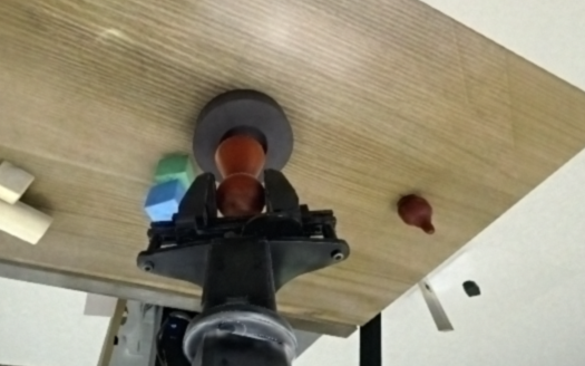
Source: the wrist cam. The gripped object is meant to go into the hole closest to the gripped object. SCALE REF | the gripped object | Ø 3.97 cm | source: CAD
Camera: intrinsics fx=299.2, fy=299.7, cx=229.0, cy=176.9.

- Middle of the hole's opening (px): (243, 147)
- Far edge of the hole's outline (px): (246, 167)
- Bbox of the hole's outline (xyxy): [218, 125, 267, 168]
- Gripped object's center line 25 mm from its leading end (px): (240, 173)
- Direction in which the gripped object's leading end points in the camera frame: [0.02, -0.51, 0.86]
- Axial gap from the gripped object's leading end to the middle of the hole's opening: 21 mm
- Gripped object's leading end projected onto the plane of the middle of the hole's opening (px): (238, 145)
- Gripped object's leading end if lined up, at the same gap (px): (245, 160)
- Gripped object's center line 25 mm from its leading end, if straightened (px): (242, 176)
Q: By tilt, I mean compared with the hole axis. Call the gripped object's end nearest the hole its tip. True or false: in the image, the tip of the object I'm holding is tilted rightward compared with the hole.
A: True
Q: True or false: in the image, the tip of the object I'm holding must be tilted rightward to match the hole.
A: False
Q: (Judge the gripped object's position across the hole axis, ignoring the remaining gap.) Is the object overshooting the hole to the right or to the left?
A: left
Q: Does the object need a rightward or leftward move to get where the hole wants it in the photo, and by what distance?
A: Rightward, 4 mm
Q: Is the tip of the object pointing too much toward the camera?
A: No
